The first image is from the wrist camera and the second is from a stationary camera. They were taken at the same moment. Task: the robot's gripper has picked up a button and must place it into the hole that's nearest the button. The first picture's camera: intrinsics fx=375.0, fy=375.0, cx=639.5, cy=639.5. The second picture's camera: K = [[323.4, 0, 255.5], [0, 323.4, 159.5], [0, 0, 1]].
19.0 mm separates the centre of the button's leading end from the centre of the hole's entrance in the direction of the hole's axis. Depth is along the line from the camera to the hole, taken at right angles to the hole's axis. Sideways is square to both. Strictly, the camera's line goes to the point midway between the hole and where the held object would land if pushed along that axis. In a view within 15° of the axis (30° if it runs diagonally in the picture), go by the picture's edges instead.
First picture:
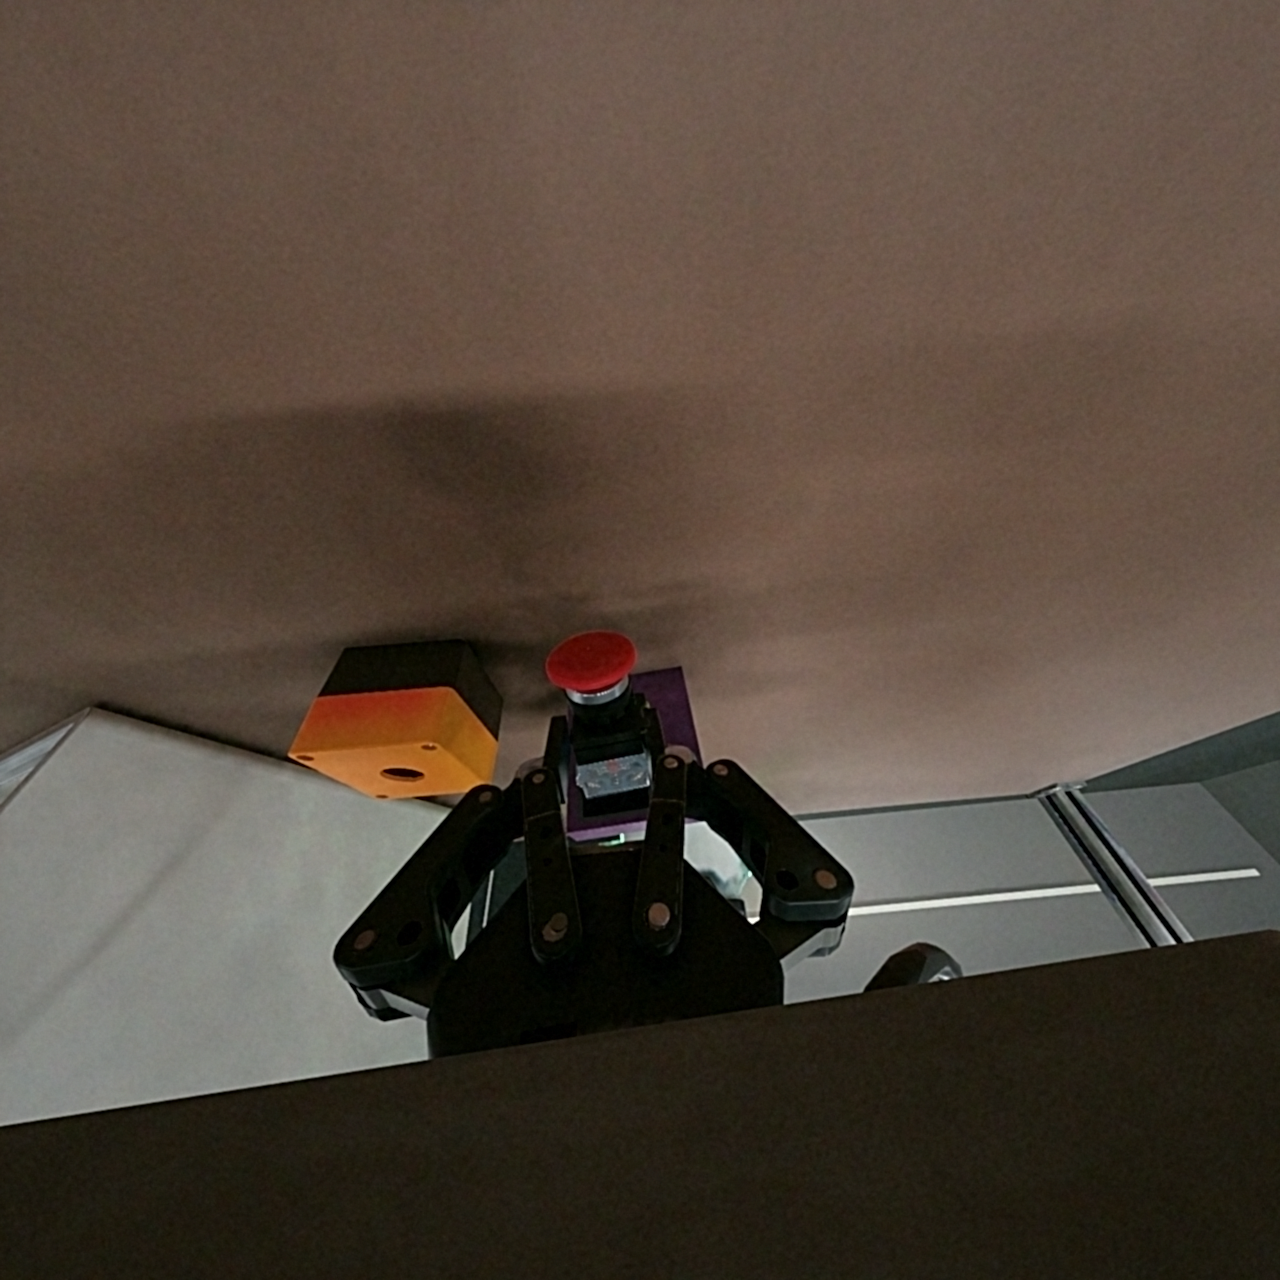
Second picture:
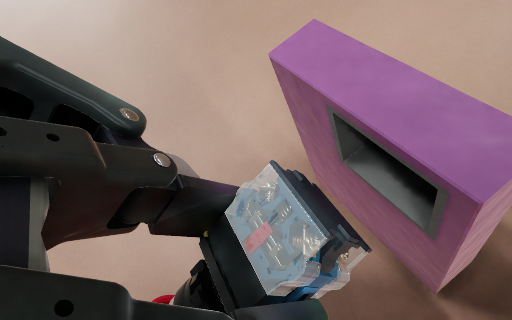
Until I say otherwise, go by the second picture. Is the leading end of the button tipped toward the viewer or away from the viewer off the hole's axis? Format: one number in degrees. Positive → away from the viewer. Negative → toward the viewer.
-20

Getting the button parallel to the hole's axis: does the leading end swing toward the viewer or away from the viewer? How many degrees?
away, 20°

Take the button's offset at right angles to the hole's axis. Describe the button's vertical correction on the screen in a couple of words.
Move it down

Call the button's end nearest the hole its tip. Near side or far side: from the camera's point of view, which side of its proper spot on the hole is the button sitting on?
Far side

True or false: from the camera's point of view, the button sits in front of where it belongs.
False

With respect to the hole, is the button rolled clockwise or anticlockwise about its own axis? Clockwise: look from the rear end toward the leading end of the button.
anticlockwise

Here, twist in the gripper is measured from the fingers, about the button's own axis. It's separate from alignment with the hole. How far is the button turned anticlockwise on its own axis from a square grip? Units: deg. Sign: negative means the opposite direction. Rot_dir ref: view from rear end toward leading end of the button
3
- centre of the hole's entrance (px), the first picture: (614, 785)
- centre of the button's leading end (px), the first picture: (616, 771)
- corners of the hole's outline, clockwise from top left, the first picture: (582, 765), (643, 755), (650, 807), (582, 817)
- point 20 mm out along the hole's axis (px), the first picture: (607, 774)
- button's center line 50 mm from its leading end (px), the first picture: (601, 701)
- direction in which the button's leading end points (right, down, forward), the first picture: [0.11, 0.84, 0.52]
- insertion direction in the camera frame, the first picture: [0.14, 0.60, 0.79]
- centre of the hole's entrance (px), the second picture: (380, 172)
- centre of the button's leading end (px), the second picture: (324, 201)
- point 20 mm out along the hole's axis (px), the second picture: (331, 212)
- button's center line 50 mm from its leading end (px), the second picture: (226, 300)
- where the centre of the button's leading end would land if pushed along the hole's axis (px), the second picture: (369, 164)
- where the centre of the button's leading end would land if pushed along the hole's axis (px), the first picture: (622, 782)

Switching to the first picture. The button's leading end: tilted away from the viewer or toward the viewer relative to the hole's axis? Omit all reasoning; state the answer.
toward
